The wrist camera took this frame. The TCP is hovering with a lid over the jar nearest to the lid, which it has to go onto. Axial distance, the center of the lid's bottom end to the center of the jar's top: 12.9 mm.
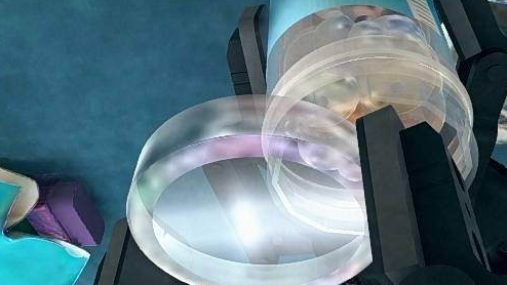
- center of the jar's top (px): [372, 174]
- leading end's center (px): [261, 194]
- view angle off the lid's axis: 48°
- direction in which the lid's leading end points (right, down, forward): [0.03, -0.75, 0.66]
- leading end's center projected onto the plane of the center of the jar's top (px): [262, 154]
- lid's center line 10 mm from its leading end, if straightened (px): [259, 229]
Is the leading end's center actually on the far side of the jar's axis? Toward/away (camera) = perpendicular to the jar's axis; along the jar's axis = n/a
no
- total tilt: 0°
